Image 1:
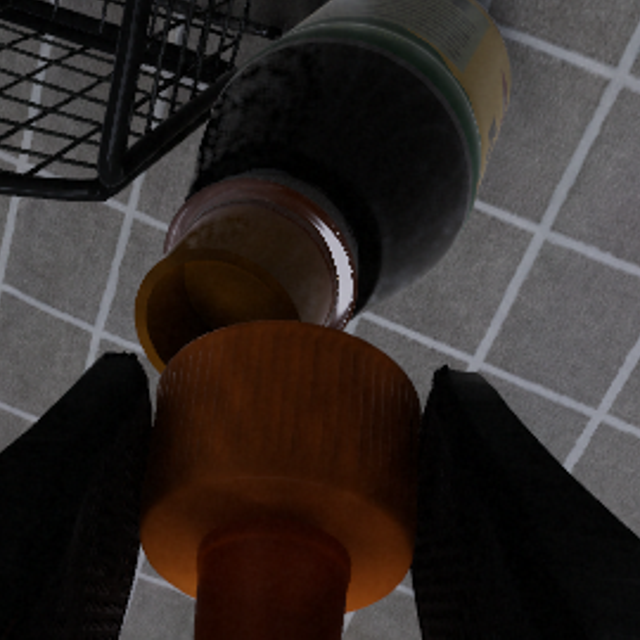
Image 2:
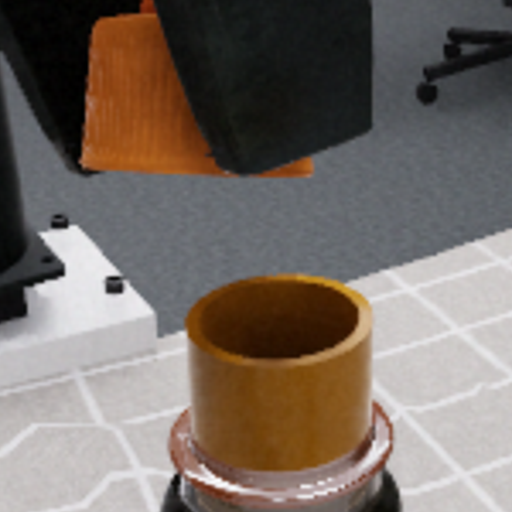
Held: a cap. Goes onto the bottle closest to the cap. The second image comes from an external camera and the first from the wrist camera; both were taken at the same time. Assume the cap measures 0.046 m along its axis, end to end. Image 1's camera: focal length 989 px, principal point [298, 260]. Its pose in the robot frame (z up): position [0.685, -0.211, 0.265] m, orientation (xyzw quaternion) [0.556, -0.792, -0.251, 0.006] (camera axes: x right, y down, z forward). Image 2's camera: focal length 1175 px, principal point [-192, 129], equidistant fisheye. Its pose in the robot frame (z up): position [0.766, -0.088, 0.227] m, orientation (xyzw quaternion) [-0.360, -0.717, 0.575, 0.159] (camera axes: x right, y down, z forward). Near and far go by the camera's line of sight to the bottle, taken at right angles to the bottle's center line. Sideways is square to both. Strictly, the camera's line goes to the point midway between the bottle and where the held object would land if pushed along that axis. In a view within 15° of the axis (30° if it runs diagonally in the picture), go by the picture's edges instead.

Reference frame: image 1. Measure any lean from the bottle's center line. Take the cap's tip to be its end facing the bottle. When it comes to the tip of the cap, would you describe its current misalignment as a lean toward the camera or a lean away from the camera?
Toward

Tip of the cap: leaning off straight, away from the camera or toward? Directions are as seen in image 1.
Toward

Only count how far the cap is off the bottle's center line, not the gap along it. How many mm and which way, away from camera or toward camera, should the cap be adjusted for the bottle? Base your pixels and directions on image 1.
7.6 mm away from the camera.

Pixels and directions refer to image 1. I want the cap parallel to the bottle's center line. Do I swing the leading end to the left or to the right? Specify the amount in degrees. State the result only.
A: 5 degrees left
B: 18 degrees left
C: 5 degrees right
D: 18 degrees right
D

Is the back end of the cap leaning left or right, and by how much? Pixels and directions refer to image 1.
Right, 18°
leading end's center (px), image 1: [288, 408]
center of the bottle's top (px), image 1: [216, 330]
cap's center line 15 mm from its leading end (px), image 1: [277, 516]
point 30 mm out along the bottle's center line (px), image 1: [125, 454]
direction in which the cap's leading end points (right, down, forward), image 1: [0.07, -0.68, 0.73]
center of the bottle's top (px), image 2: [279, 317]
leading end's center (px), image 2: [196, 172]
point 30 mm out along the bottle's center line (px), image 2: [269, 97]
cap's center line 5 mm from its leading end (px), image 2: [198, 134]
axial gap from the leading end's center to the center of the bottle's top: 16.7 mm
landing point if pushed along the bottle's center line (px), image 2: [204, 283]
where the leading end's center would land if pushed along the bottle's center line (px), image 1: [322, 342]

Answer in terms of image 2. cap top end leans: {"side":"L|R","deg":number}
{"side":"R","deg":7}

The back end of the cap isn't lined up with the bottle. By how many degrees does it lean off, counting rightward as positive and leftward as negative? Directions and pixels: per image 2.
+7°
